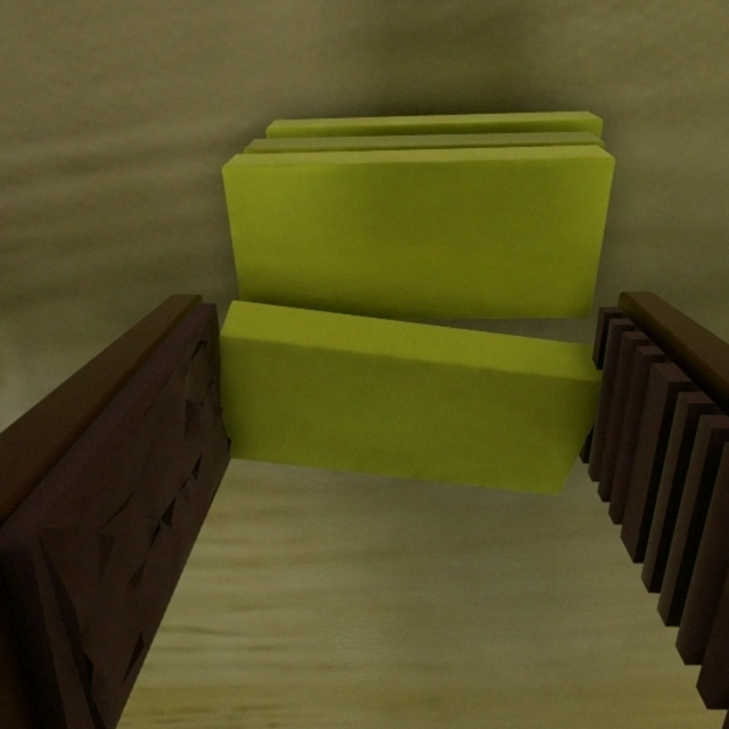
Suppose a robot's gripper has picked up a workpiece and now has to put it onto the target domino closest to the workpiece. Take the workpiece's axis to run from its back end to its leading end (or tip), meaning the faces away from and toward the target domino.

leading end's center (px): [404, 384]
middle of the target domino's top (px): [415, 246]
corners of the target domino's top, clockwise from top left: [218, 164], [618, 155], [591, 320], [241, 324]
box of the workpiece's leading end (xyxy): [232, 298, 598, 455]
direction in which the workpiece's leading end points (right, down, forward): [0.03, -0.62, 0.78]
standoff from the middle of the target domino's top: 3.6 mm
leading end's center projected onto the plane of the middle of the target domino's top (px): [404, 370]
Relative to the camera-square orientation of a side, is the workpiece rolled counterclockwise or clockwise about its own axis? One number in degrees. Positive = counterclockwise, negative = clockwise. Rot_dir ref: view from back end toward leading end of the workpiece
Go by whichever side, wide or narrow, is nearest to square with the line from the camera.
-11
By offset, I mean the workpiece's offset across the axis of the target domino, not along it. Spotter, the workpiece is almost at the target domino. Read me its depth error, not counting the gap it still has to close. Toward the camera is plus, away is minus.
-17.5 mm
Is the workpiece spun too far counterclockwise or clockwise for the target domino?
Clockwise
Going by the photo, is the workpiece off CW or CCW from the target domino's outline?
It's off 10° CW.
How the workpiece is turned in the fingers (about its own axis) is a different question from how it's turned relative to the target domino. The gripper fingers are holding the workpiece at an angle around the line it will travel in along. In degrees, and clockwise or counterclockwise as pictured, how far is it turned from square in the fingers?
9 degrees, clockwise
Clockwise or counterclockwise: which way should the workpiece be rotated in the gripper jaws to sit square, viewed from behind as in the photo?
Counterclockwise
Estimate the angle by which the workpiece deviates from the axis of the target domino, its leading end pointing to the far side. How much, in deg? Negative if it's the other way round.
-9
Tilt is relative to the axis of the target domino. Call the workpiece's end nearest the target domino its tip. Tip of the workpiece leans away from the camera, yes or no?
No
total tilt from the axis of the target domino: 9°
